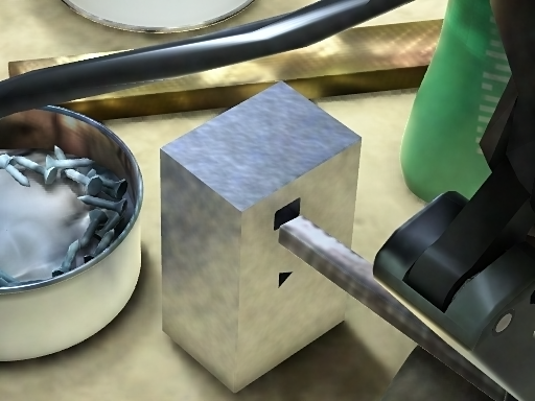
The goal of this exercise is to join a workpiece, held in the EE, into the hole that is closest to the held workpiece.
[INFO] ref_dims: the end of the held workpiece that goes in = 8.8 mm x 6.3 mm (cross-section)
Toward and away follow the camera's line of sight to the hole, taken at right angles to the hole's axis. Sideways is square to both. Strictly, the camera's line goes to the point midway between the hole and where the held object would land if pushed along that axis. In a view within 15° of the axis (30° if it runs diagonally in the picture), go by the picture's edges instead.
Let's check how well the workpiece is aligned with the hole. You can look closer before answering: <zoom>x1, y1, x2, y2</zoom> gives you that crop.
<zoom>230, 170, 400, 340</zoom>
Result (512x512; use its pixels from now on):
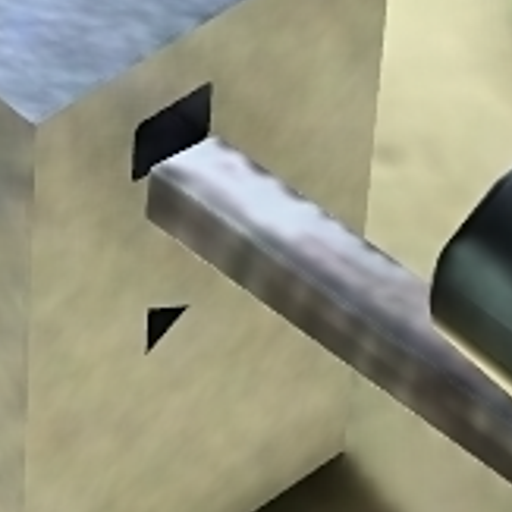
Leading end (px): (178, 174)
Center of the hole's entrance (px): (172, 131)
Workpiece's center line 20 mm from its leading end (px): (331, 284)
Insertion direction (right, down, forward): [-0.68, -0.52, 0.52]
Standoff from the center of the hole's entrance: 5.2 mm
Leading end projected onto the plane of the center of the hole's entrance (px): (140, 144)
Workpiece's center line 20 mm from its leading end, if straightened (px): (331, 293)
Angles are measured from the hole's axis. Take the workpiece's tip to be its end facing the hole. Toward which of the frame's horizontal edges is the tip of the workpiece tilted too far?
Toward the bottom edge
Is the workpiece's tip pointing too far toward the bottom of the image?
Yes
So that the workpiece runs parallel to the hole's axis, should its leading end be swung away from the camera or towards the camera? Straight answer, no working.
Towards
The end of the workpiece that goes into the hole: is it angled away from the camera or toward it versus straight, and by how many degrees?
Away from the camera, 3°
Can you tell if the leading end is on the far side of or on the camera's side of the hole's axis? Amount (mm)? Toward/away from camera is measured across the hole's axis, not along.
3.1 mm to the camera's side
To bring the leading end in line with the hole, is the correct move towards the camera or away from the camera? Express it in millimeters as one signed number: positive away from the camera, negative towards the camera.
3.1
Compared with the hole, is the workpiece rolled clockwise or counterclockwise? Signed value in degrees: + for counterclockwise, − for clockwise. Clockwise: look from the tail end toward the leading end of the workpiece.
-7
